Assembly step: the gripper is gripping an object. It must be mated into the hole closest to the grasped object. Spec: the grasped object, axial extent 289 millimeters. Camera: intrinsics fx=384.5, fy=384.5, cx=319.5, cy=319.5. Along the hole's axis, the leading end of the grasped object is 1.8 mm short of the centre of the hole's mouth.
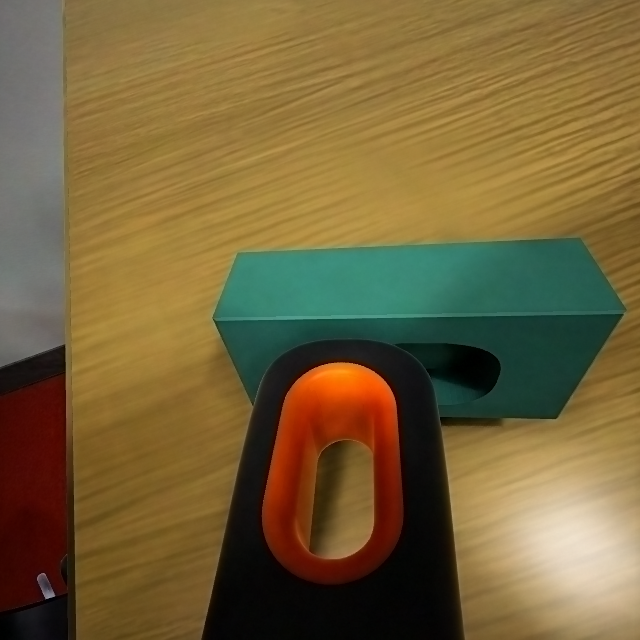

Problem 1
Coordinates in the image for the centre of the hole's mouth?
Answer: (418, 377)
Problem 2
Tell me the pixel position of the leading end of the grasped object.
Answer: (348, 357)
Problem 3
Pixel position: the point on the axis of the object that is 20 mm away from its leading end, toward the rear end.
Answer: (344, 437)
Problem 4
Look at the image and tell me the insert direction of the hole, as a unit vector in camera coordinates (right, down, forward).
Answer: [0.09, -0.72, 0.68]
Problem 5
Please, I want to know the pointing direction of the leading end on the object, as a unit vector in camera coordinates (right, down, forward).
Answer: [0.09, -0.72, 0.69]
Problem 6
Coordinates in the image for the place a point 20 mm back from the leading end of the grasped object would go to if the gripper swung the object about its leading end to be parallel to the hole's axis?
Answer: (344, 437)
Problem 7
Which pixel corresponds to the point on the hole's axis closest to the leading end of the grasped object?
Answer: (418, 383)
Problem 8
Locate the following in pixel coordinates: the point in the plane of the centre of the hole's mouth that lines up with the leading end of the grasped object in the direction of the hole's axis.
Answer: (348, 351)
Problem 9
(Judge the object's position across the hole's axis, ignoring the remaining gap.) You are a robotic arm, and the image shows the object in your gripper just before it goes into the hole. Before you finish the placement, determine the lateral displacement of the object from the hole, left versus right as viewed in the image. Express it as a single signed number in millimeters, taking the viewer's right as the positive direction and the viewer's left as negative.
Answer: -16.4 mm
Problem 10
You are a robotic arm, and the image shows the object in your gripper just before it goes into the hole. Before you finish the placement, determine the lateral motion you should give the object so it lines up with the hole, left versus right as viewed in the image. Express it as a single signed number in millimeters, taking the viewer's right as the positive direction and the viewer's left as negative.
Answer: +16.4 mm
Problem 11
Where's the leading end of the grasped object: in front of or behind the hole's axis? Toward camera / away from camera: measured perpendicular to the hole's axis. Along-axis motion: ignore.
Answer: in front
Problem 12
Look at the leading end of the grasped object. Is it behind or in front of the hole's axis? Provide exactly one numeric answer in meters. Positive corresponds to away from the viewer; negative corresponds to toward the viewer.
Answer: -0.0105
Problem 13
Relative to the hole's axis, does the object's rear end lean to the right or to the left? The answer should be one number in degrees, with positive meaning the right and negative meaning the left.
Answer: 0
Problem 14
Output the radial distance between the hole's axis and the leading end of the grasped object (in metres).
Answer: 0.0195
